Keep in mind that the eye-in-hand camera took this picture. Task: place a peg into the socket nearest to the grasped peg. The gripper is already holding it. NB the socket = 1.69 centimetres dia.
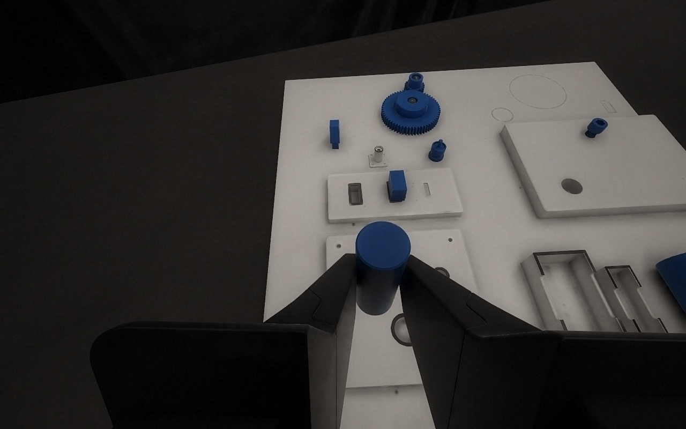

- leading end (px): (374, 296)
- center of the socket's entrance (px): (406, 329)
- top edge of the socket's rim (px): (405, 316)
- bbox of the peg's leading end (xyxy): [355, 278, 393, 315]
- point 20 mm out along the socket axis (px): (411, 323)
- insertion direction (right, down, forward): [0.04, 0.53, 0.85]
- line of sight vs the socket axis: 14 deg
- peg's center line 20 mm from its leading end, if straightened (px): (376, 280)
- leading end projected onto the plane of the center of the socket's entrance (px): (367, 336)

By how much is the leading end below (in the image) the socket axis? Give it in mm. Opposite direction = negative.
4.5

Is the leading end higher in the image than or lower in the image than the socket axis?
lower
